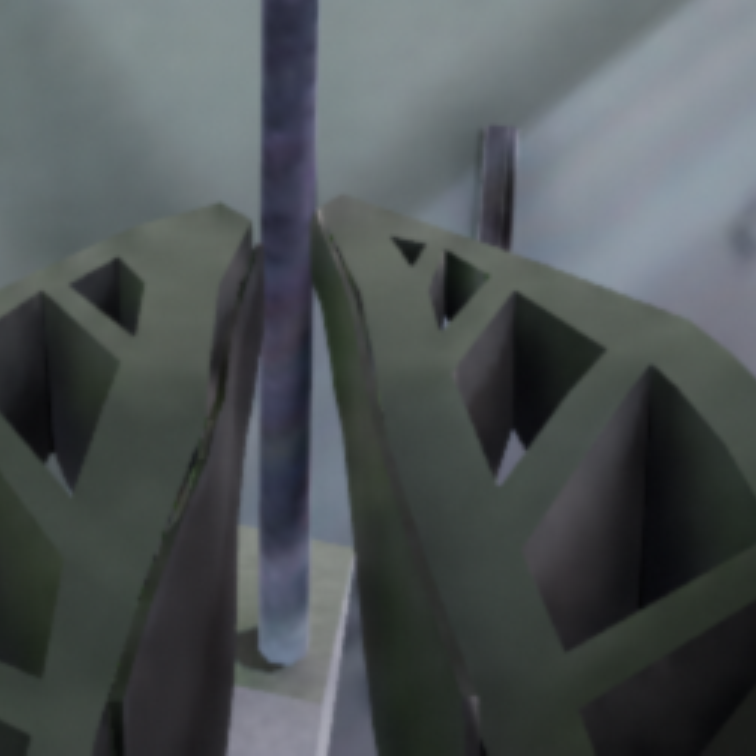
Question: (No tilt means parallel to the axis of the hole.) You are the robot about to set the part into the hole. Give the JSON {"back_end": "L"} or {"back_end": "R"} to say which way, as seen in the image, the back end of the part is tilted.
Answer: {"back_end": "L"}

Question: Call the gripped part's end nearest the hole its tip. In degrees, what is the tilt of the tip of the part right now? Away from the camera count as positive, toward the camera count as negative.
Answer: +9°

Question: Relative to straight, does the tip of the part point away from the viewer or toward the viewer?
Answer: away

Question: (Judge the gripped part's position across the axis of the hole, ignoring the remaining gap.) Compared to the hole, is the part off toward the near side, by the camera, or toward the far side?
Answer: Toward the near side, 2.7 mm.

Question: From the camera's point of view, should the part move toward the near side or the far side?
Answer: Toward the far side.

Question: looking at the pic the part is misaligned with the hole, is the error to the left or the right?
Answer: to the right

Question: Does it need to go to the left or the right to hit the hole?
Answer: left
